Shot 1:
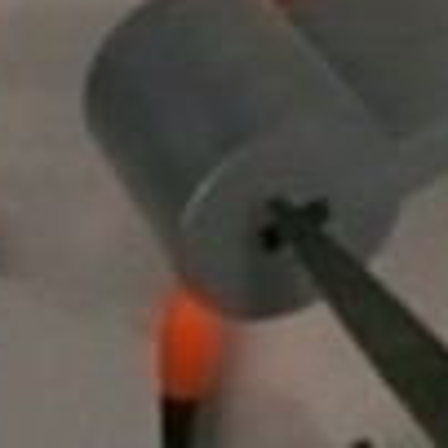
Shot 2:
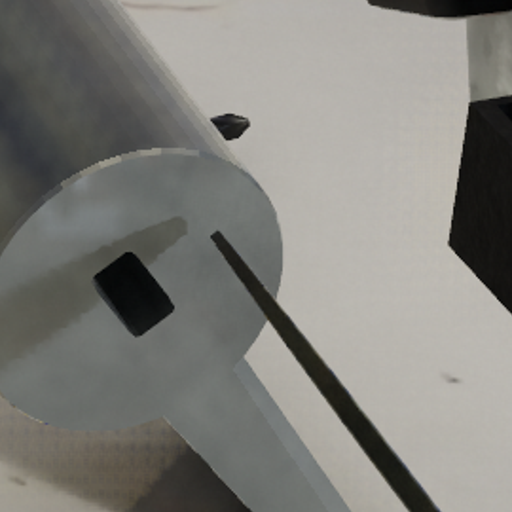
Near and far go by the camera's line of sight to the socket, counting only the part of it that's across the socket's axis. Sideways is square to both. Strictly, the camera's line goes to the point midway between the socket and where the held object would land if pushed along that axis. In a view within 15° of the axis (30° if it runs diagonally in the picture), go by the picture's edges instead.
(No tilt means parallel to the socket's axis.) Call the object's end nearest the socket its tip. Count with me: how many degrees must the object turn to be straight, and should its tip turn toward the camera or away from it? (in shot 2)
3 degrees, away from the camera.

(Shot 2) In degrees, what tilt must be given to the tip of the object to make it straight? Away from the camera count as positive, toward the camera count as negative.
+3°

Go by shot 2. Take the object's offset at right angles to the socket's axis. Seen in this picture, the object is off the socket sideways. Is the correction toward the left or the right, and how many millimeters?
Toward the left, 9.3 mm

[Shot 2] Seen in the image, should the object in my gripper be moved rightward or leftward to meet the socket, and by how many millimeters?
Leftward, 9.3 mm

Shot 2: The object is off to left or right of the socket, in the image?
Right

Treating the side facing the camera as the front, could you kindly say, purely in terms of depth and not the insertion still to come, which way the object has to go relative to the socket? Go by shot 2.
Toward the back

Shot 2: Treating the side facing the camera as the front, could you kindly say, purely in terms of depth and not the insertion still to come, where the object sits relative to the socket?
In front of it

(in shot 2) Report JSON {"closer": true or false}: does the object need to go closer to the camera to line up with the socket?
{"closer": false}
